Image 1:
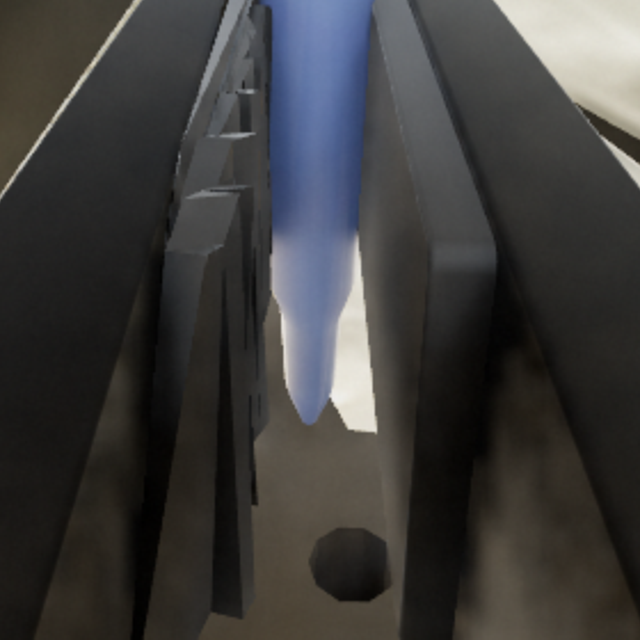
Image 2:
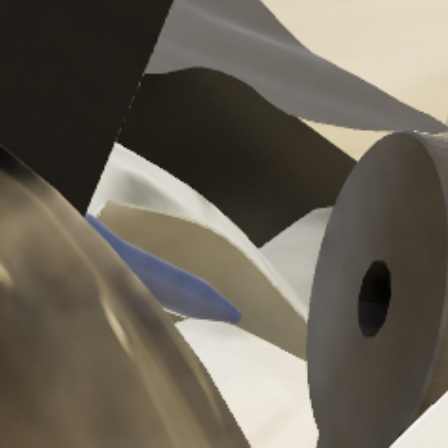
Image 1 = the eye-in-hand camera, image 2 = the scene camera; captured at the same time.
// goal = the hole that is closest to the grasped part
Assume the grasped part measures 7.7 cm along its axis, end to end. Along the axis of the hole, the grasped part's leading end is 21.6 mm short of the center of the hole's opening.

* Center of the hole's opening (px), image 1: [352, 563]
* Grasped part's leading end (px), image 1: [309, 417]
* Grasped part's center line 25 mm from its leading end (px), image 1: [311, 287]
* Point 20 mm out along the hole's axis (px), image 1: [356, 446]
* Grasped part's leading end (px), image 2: [237, 317]
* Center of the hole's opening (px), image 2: [374, 298]
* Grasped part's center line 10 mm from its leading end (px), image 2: [179, 292]
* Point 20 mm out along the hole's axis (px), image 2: [245, 278]
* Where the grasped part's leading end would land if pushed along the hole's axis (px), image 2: [377, 339]
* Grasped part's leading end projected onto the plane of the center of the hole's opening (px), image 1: [308, 542]

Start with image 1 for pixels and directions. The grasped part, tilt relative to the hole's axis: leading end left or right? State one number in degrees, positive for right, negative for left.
-1.0

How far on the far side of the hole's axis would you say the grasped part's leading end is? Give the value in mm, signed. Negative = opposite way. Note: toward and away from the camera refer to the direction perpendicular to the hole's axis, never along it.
+2.9

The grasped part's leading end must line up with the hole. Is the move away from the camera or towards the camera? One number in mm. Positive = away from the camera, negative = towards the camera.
-2.9

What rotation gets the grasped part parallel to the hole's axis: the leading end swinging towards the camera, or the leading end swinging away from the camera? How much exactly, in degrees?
14.8° towards

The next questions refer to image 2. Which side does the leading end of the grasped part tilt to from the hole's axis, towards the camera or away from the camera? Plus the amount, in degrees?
7.2° away

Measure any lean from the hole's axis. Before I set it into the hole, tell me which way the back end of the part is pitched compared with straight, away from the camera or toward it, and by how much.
Toward the camera by 7.2°

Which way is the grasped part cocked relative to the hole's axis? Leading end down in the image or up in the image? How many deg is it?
13.1° down
